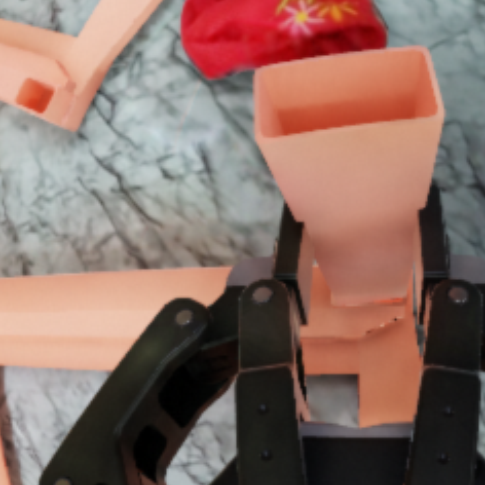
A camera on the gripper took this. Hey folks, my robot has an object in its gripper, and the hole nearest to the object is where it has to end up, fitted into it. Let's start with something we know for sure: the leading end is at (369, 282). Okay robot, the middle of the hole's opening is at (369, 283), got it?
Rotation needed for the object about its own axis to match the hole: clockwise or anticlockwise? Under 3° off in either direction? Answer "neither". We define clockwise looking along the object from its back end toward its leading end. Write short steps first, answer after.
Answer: Across its leading end, its midline runs from (335, 287) to (404, 278)
Matched to the hole, that would run from (334, 283) to (404, 282)
So it's rolled about 7° anticlockwise
Final answer: clockwise
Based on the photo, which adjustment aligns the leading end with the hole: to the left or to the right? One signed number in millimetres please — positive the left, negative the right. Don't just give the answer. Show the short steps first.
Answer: Leading end at (369, 282), hole at (369, 283)
Gap along the axis ≈ 5.3 mm
Pushed straight in, it lands at (369, 282)
Its miss has a component of 0.4 px to the right
Scale that way ≈ 1.91 px/mm
Offset = 0.4 / 1.91 = 0.2 mm
Final answer: 0.2
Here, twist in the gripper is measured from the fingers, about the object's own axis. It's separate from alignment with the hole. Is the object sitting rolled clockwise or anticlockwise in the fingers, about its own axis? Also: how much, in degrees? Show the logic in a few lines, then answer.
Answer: Across its leading end, its midline runs from (335, 287) to (404, 278)
Square in the fingers, that would run from (334, 283) to (404, 282)
So it's rolled about 8° anticlockwise
Final answer: anticlockwise, 8°
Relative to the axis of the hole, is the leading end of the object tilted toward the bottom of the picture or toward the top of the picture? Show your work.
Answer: Leading end at (369, 282)
50 mm back along its center line: (366, 253)
If it were straight, that would be at (370, 284)
The difference has a component of 30.7 px toward the top of the picture
At about 2.46 px/mm, that's 30.7 / 2.46 = 12.5 mm
Its back end leans asin(12.5 / 50) = 14° that way, so its leading end points toward the bottom of the picture
Final answer: down
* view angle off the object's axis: 14°
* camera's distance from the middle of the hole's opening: 24.2 cm
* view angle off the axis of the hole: 1°
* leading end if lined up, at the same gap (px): (369, 283)
